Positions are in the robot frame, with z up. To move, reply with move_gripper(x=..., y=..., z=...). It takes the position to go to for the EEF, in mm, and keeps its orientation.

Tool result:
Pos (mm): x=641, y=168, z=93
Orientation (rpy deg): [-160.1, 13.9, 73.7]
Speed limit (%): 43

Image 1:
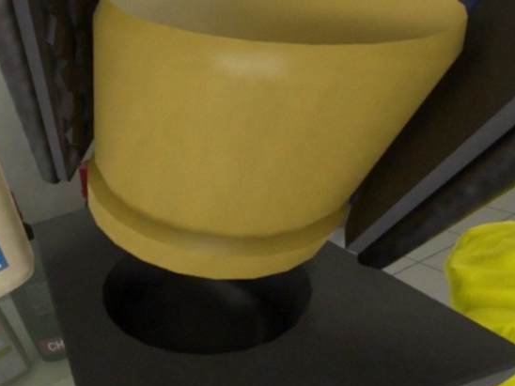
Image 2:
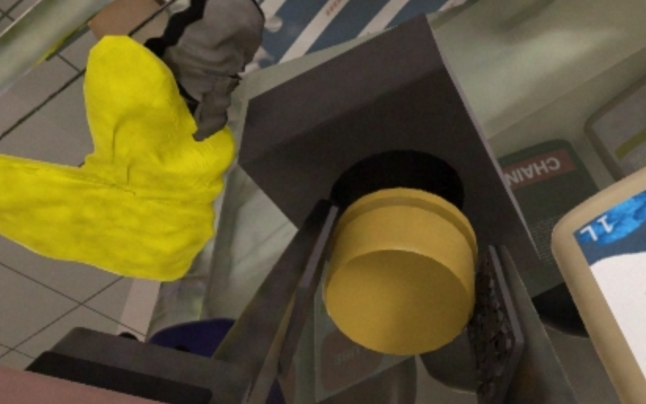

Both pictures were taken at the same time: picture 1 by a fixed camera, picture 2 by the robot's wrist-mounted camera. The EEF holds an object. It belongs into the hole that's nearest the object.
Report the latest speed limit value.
43%
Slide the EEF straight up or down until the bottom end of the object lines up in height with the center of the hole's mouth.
move_gripper(x=641, y=168, z=73)
